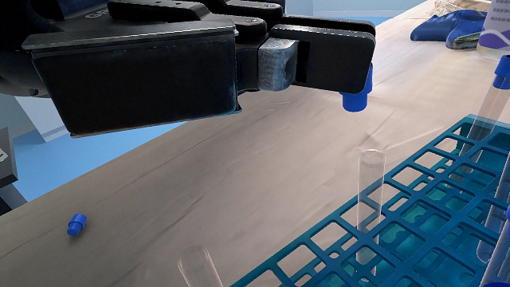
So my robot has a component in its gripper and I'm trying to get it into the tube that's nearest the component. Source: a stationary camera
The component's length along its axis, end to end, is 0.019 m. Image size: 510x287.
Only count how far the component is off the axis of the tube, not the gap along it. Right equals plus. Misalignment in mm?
-7.9 mm
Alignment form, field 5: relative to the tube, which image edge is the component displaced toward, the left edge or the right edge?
Left edge
